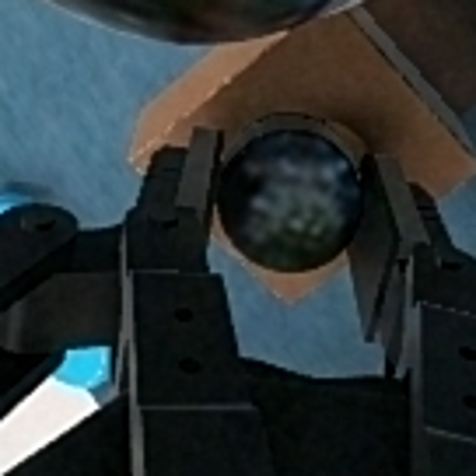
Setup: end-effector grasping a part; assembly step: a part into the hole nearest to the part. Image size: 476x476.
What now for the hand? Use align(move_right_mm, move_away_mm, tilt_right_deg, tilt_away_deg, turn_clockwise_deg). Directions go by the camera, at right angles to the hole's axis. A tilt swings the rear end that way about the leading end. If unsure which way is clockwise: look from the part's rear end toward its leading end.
align(3.6, 5.6, -1, 15, 0)
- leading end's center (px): (287, 178)
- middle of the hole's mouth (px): (304, 185)
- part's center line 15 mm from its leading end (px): (289, 199)
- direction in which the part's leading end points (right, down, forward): [-0.03, -0.19, 0.98]
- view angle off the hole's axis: 32°
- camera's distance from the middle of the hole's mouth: 18.5 cm
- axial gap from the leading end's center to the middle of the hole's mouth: 5.5 mm
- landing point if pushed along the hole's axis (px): (286, 166)
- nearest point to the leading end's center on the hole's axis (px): (305, 198)
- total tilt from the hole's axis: 15°
